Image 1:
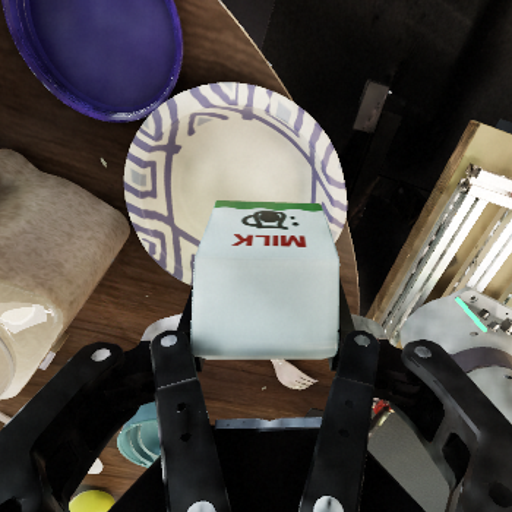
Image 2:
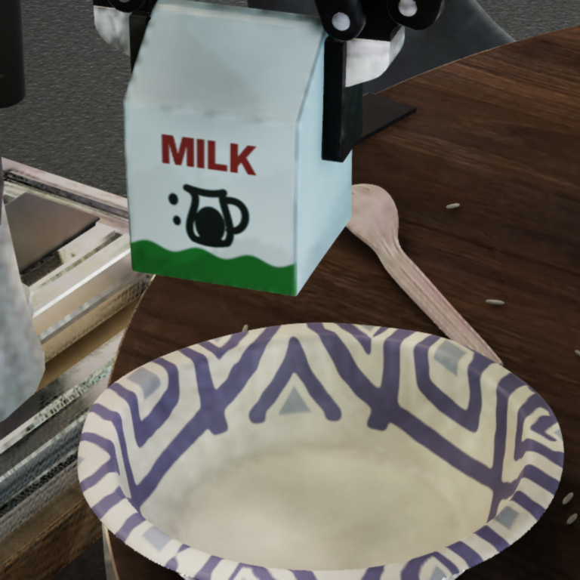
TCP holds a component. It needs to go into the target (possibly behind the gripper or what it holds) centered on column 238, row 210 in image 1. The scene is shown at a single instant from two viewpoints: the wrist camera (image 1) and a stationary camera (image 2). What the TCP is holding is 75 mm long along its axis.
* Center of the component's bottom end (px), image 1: (268, 247)
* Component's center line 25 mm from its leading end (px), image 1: (268, 272)
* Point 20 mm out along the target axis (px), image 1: (236, 222)
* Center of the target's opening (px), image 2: (320, 443)
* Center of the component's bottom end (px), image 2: (243, 246)
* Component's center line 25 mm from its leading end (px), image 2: (241, 170)
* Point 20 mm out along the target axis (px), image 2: (320, 388)
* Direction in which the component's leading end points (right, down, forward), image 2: [0.00, 0.87, 0.49]
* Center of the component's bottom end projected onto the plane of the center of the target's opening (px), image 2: (247, 446)
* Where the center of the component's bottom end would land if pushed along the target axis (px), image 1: (268, 198)

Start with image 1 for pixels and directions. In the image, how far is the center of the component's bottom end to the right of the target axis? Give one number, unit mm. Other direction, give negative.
19.7

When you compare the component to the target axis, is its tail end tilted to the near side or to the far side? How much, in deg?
Far side, 1°

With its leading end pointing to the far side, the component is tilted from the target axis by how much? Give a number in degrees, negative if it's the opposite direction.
-1

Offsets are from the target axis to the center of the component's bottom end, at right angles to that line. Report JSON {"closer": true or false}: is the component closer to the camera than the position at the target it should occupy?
{"closer": true}

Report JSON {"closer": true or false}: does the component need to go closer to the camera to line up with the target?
{"closer": false}

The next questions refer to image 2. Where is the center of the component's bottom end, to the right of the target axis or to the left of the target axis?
Left

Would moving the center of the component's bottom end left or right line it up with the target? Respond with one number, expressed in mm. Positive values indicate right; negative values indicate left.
22.5
